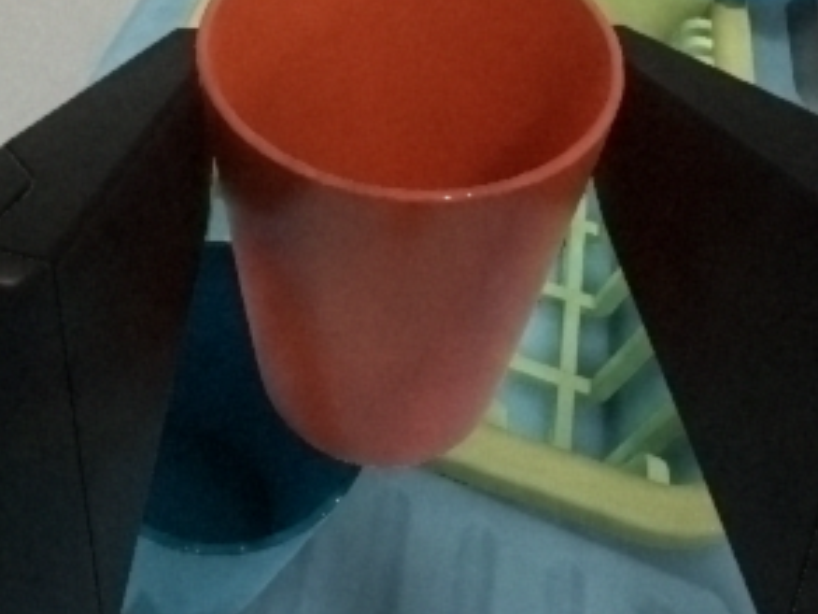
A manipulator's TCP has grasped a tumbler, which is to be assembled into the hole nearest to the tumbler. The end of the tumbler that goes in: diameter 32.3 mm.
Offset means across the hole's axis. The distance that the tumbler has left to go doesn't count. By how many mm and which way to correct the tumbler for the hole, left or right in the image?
17.5 mm left

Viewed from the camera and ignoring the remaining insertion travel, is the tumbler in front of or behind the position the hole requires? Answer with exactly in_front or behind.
behind

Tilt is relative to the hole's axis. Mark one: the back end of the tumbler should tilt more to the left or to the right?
right

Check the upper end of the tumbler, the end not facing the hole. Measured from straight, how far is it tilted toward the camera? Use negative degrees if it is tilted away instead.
-3°
